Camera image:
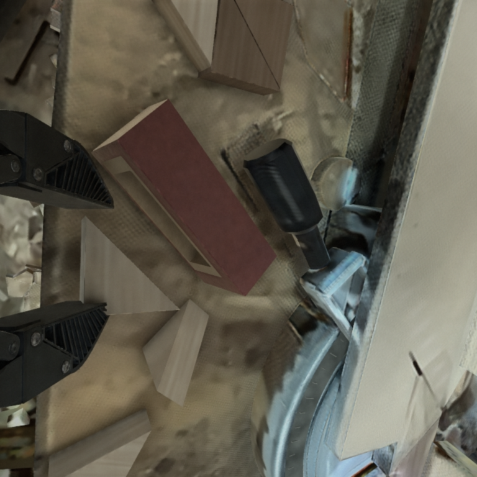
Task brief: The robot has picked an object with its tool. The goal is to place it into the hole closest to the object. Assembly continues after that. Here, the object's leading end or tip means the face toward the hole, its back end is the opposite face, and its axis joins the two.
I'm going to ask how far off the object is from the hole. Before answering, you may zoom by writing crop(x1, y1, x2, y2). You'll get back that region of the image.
crop(50, 100, 310, 360)
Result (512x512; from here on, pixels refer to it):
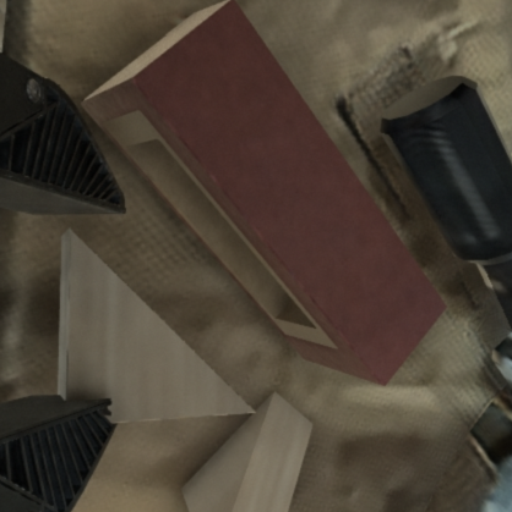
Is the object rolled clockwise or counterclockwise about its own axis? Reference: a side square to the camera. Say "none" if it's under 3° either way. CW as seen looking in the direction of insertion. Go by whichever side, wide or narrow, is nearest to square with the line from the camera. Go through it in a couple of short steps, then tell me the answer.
Across its leading end, its midline runs from [65, 231] to [244, 407]
Square to the camera, that would run from [64, 235] to [249, 408]
So it's rolled about 9° clockwise
Answer: Clockwise
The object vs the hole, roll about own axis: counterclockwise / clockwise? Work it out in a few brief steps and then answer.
Across its leading end, its midline runs from [65, 231] to [244, 407]
Matched to the hole, that would run from [69, 231] to [236, 403]
So it's rolled about 10° counterclockwise
Answer: Counterclockwise
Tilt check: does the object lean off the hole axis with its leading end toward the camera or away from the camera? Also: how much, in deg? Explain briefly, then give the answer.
If it were straight, the object would be seen about 82° from end-on
It's seen about 83° from end-on
Its back end leans 83 - 82 = 1° away from the camera, so its leading end points toward the camera
Answer: Toward, 1°
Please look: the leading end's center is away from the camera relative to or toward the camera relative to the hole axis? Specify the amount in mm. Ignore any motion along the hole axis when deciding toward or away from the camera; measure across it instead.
Toward, 1.7 mm
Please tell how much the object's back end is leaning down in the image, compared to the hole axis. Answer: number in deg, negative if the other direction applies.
-1
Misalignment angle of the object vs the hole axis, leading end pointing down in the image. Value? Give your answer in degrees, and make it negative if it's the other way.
+1
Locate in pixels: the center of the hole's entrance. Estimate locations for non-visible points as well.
[224, 240]
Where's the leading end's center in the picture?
[159, 324]
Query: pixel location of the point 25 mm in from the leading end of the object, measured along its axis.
[91, 390]
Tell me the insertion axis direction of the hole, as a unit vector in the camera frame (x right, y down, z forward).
[0.60, -0.70, 0.39]
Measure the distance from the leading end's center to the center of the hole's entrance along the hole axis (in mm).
31.4 mm
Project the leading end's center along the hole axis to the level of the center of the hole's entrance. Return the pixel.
[235, 248]
